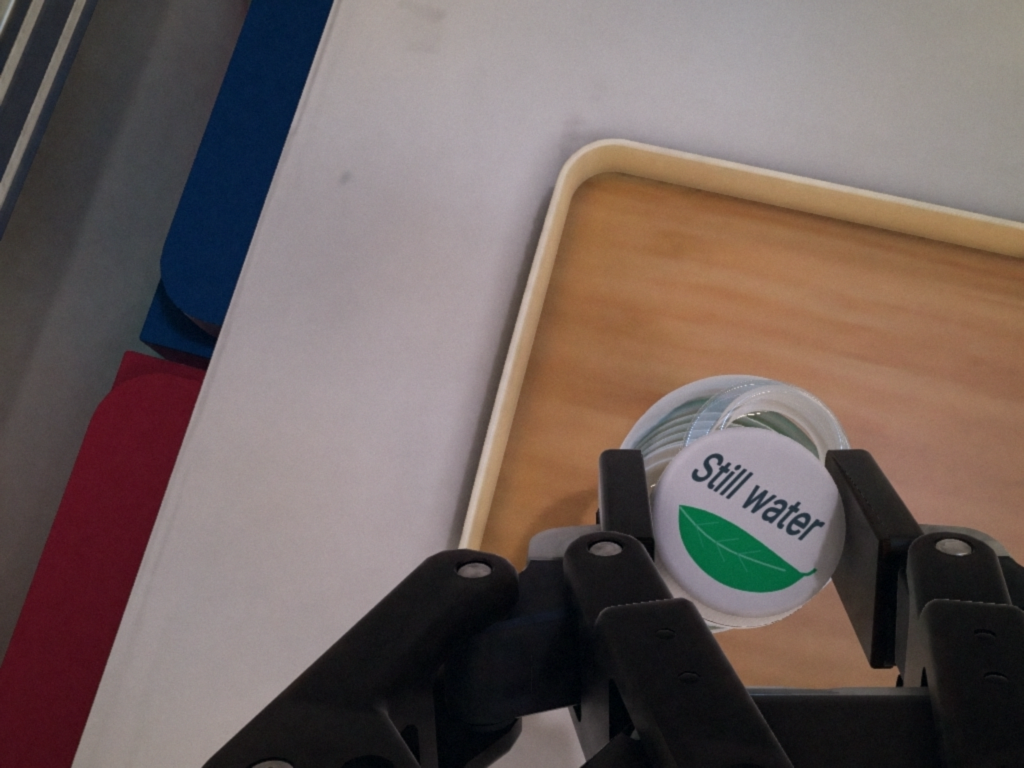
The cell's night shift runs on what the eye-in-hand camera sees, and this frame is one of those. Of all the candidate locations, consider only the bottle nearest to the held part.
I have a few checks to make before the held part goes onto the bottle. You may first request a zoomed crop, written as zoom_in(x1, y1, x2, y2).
zoom_in(480, 288, 960, 768)
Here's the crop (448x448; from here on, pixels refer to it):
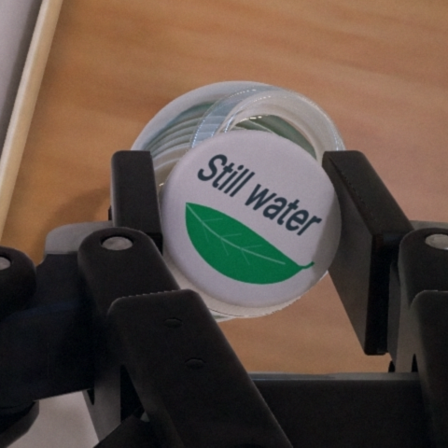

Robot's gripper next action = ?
Tilt the held part's top 3° down in the image, pivoting on its bottom. Move the held part 11 mm right and 18 mm up in the image. Then slide it straight on.
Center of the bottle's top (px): (279, 149)
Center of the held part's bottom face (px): (239, 229)
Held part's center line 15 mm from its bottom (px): (250, 216)
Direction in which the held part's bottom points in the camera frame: [0.05, 0.28, 0.96]

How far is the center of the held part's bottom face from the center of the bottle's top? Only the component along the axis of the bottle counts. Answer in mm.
Can't tell exactly from nearly end-on: probably 1 to 25 mm. A look from the side would settle it.
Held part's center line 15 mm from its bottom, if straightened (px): (250, 220)
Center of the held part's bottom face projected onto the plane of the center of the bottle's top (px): (228, 238)
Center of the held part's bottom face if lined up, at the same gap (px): (294, 133)
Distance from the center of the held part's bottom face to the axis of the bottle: 22 mm
